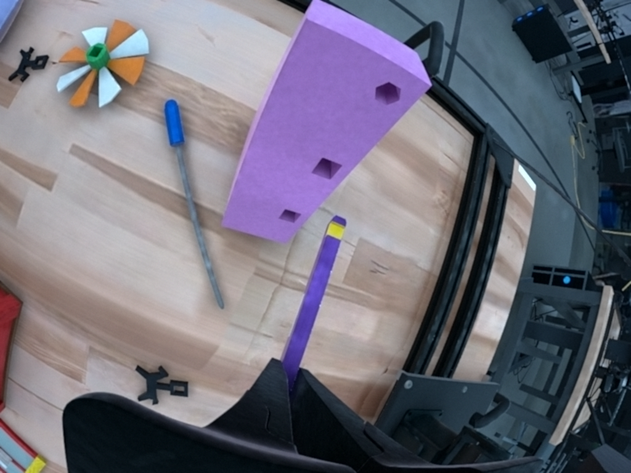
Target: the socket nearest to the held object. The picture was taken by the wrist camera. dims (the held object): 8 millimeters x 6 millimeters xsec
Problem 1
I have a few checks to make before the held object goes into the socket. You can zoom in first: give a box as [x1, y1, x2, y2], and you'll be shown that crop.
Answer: [260, 120, 450, 310]
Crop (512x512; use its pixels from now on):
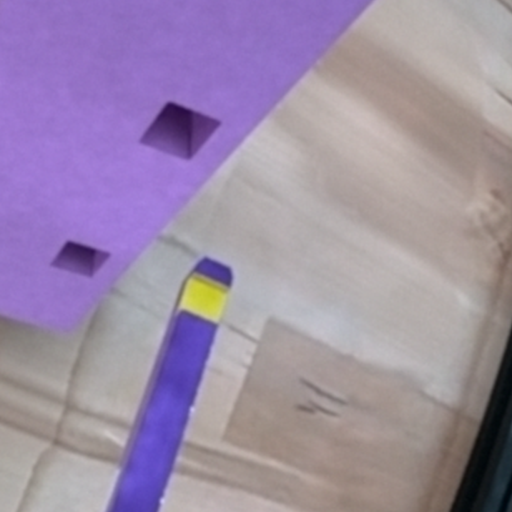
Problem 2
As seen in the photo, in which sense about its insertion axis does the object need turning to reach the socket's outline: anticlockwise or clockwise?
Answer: clockwise
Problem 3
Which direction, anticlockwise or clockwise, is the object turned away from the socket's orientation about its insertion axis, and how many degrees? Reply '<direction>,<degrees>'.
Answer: anticlockwise,9
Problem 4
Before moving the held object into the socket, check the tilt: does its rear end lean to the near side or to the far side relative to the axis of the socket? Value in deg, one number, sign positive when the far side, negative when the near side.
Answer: 1
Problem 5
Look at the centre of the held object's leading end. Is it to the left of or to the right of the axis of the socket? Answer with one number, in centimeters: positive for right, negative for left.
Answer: 0.64
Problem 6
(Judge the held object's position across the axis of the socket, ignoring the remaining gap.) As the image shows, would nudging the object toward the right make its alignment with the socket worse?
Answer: Yes
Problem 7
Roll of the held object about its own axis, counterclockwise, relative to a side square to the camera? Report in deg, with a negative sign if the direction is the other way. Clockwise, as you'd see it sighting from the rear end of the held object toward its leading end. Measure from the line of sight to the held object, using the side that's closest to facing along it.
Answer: -10
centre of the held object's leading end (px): (211, 269)
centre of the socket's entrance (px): (179, 132)
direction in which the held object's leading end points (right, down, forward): [0.31, -0.85, 0.43]
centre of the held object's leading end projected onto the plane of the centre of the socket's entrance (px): (216, 137)
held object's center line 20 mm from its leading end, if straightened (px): (205, 390)
